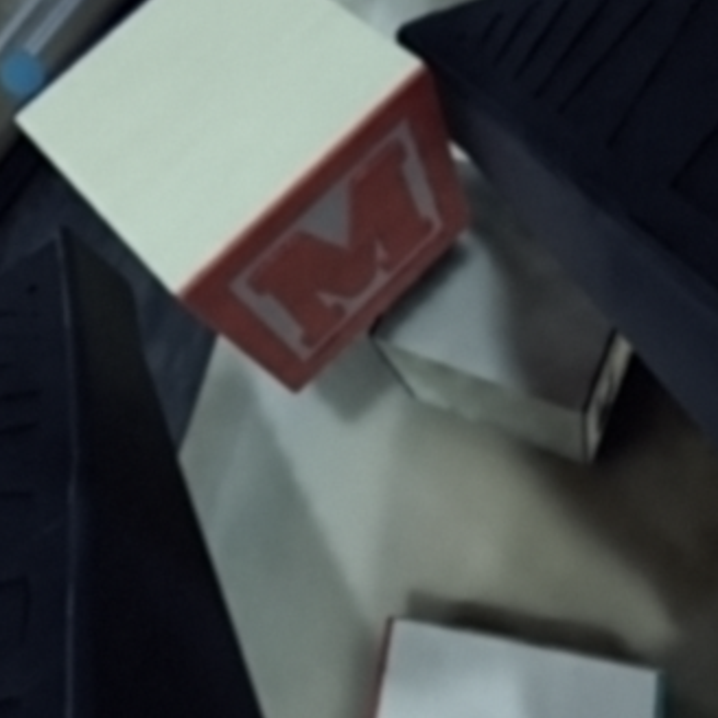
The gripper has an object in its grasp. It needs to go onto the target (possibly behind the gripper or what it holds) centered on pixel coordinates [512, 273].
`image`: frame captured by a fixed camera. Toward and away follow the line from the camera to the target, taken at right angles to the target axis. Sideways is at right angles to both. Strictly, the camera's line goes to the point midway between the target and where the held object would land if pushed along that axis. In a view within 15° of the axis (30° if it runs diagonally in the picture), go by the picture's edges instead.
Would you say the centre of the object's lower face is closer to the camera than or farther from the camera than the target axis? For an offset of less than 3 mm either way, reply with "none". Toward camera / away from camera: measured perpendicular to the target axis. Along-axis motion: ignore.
Farther
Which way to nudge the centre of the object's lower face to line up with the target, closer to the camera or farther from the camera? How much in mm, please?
Closer, 11.7 mm
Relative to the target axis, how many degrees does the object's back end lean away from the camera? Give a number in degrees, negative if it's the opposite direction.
-1
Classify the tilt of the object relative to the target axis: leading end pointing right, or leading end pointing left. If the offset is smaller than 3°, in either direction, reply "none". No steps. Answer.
none
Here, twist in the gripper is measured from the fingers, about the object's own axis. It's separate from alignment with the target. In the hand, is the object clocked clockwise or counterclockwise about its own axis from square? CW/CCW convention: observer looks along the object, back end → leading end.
Counterclockwise
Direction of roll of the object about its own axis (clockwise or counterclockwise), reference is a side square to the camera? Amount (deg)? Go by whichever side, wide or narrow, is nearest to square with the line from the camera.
Counterclockwise, 11°
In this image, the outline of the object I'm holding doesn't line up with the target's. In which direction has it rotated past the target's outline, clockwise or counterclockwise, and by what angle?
Clockwise, 22°.
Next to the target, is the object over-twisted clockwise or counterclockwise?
clockwise
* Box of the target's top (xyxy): [364, 154, 665, 417]
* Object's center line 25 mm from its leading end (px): [223, 117]
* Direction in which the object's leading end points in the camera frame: [0.22, 0.39, 0.90]
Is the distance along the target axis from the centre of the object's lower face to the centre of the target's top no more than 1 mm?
No
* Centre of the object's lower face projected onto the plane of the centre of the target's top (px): [334, 274]
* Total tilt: 1°
